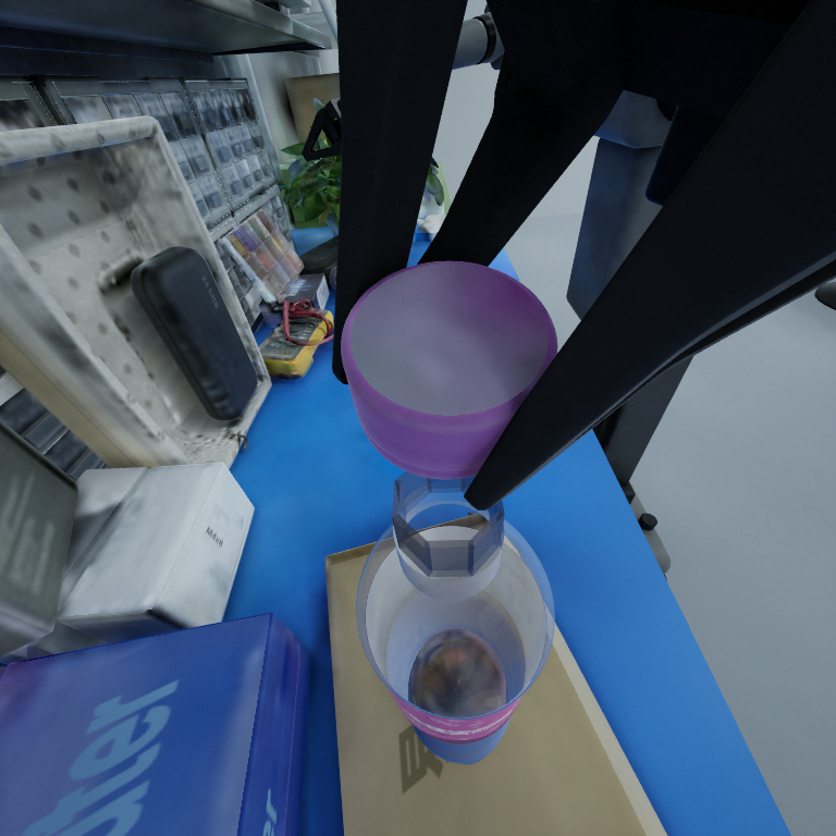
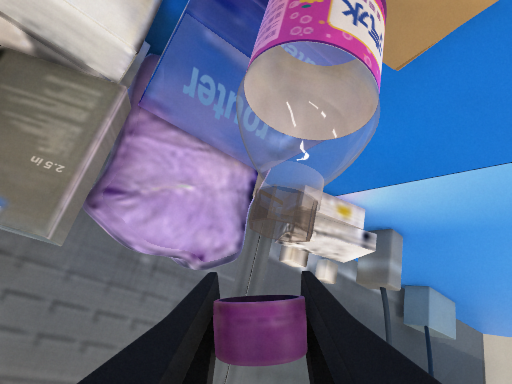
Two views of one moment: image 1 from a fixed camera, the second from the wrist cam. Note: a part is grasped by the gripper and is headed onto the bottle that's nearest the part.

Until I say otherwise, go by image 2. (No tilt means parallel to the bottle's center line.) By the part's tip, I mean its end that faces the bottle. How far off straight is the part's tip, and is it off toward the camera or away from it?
10.9°, toward the camera
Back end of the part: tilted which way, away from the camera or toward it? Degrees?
Away from the camera, 10.9°
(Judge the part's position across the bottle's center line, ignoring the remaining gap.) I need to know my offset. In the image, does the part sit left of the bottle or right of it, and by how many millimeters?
Left of it, 2.1 mm
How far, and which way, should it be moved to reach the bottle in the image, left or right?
2.1 mm right
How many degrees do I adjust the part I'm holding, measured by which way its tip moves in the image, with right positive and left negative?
15.5°
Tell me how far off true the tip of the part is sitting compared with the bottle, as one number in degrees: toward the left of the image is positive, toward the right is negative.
15.5°
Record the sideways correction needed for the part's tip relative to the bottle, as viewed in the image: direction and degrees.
Right, 15.5°
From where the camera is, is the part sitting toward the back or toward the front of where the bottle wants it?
front
